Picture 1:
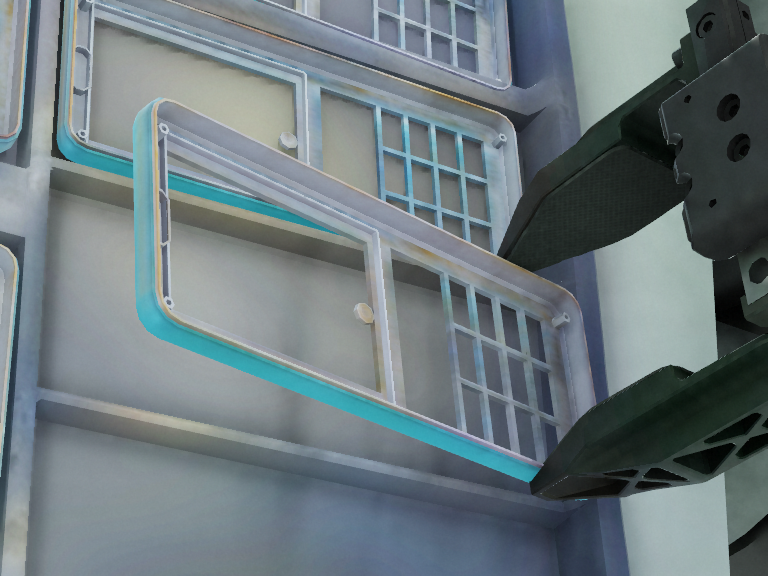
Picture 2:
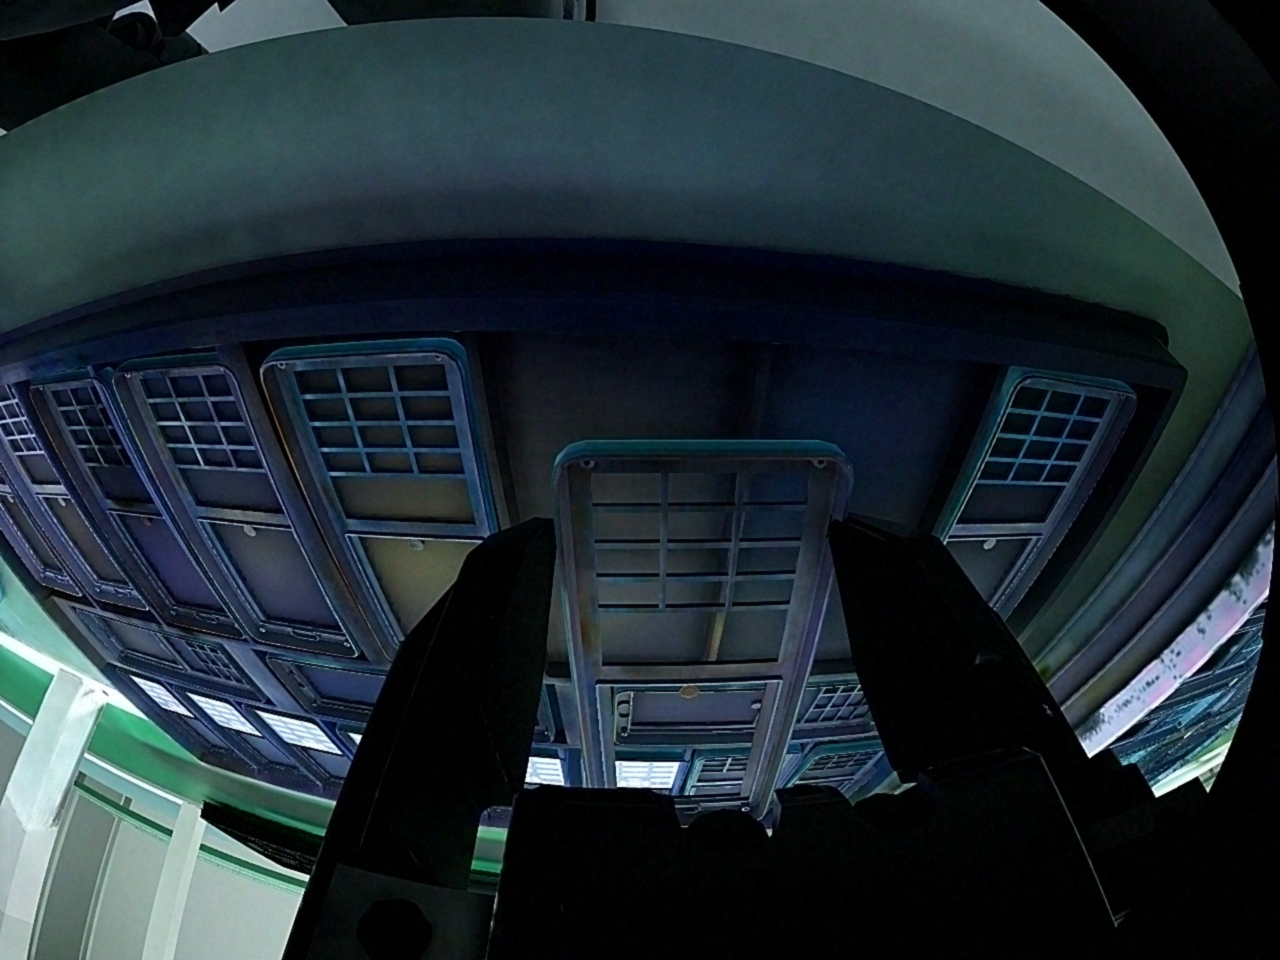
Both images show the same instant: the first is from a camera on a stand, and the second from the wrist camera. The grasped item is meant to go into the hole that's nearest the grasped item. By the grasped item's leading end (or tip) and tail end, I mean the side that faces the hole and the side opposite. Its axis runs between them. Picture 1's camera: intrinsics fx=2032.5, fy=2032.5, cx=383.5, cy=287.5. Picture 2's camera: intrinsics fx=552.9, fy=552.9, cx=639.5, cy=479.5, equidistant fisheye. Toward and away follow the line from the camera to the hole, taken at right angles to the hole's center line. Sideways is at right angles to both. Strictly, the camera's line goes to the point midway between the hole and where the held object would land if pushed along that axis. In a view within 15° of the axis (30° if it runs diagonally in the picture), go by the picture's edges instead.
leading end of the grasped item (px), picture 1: (369, 319)
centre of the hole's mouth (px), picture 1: (320, 339)
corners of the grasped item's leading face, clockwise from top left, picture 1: (128, 107), (555, 308), (586, 508), (132, 332)
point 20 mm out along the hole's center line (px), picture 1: (362, 296)
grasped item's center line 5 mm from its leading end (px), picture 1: (385, 308)
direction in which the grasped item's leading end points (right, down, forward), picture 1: [-0.68, 0.45, 0.58]
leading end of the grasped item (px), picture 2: (689, 681)
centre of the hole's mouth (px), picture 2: (621, 557)
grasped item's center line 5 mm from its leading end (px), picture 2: (690, 696)
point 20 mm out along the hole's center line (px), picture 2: (620, 615)
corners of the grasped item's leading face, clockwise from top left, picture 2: (555, 437), (844, 437), (760, 802), (594, 807)
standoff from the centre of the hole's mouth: 35 mm
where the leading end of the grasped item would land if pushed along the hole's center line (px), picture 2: (681, 575)
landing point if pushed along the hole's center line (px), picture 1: (294, 394)
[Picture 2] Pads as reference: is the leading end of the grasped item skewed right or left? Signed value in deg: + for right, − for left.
-1.2
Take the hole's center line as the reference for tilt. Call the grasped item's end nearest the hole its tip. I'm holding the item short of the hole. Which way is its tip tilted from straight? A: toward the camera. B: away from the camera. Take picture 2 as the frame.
B
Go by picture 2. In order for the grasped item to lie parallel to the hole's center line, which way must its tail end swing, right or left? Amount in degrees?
0.0°
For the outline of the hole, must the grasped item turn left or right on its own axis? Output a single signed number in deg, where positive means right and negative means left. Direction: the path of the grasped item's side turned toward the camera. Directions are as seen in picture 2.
+0.7
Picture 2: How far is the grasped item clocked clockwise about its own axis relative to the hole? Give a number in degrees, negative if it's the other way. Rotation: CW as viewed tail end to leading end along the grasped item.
-0.7
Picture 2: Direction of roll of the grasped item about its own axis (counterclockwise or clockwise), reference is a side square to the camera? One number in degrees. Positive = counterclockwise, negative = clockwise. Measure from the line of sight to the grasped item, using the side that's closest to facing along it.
-6.5
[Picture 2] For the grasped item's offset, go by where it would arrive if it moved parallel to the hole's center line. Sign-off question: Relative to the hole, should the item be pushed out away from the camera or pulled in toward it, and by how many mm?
In toward the camera, 9 mm
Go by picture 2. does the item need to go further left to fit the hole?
yes
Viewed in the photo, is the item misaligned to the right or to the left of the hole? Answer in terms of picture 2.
Right
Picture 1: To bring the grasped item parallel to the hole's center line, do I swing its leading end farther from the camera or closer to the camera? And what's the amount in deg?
8.6° farther
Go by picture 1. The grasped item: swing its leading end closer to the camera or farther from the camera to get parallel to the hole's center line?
farther
